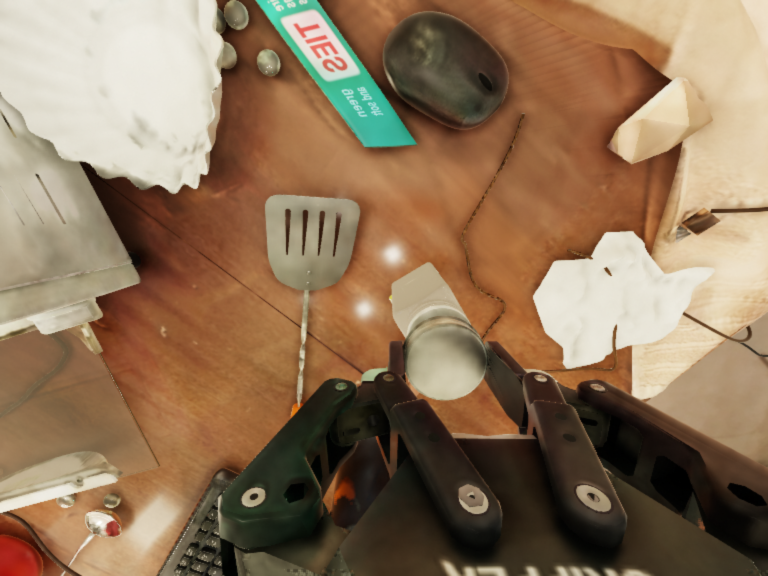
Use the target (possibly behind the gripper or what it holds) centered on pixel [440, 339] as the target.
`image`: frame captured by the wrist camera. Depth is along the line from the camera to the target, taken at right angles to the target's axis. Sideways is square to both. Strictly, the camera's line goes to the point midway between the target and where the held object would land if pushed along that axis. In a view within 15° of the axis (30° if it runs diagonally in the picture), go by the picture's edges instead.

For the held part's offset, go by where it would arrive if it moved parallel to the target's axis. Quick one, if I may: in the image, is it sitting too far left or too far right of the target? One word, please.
left
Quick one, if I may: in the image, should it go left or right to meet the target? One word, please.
right
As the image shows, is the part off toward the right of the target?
No
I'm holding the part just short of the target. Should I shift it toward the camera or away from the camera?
I should shift it toward the camera.
